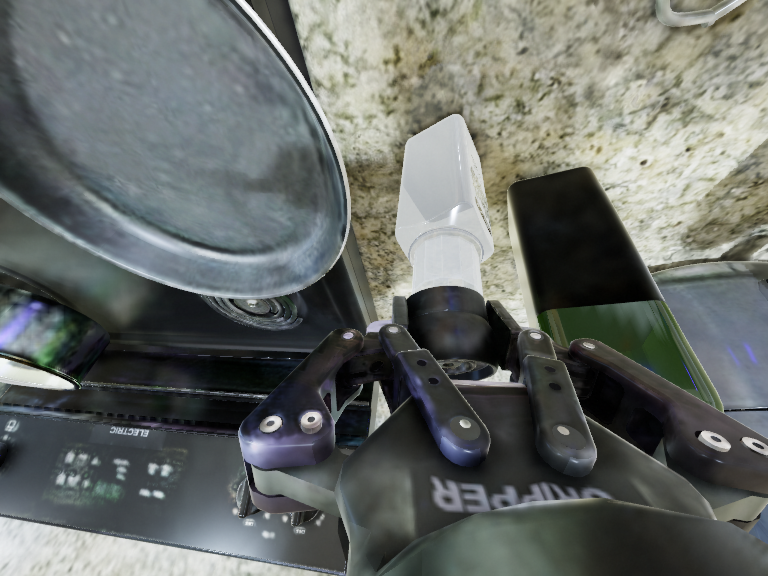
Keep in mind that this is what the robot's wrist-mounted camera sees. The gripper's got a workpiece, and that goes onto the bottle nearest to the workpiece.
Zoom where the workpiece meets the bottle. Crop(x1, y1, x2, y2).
crop(360, 250, 520, 410)
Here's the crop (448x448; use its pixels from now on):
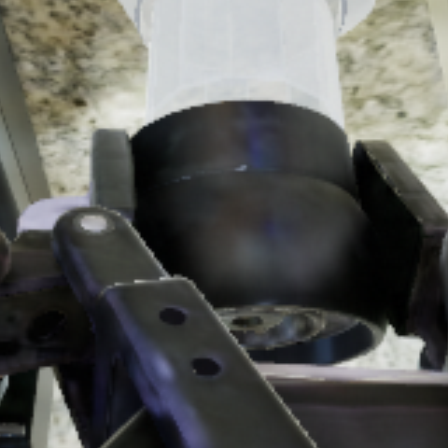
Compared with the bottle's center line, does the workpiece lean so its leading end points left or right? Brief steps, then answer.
Leading end at x=231, y=158
30 mm back along its center line: x=245, y=297
If it were straight, that would be at x=234, y=291
The difference has a component of 11.1 px right
At about 5.4 px/mm, that's 11.1 / 5.4 = 2.1 mm
Its rear end leans asin(2.1 / 30) = 4° that way, so its leading end points left
=> left
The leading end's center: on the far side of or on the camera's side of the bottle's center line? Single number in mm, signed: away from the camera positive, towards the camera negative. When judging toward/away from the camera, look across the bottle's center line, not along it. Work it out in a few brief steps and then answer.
Leading end at x=231, y=158, bottle at x=240, y=134
Gap along the axis ≈ 4.8 mm
Pushed straight on, it lands at x=231, y=139
Its miss has a component of 4.6 px away from the camera
Scale that way ≈ 2.71 px/mm
Offset = 4.6 / 2.71 = 1.7 mm
=> +1.7
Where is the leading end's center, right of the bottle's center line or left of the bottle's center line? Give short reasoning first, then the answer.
Leading end at x=231, y=158, bottle at x=240, y=134
Gap along the axis ≈ 4.8 mm
Pushed straight on, it lands at x=231, y=139
Its miss has a component of 8.9 px left
Scale that way ≈ 4.82 px/mm
Offset = 8.9 / 4.82 = 1.8 mm
=> left
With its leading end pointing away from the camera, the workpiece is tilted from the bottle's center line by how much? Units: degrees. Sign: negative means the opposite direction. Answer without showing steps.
-6
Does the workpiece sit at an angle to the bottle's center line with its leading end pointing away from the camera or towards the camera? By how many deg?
6 deg towards
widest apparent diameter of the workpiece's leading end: 230 px
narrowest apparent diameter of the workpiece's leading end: 105 px
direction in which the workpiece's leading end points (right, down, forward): [0.02, -0.85, 0.52]
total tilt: 7 deg
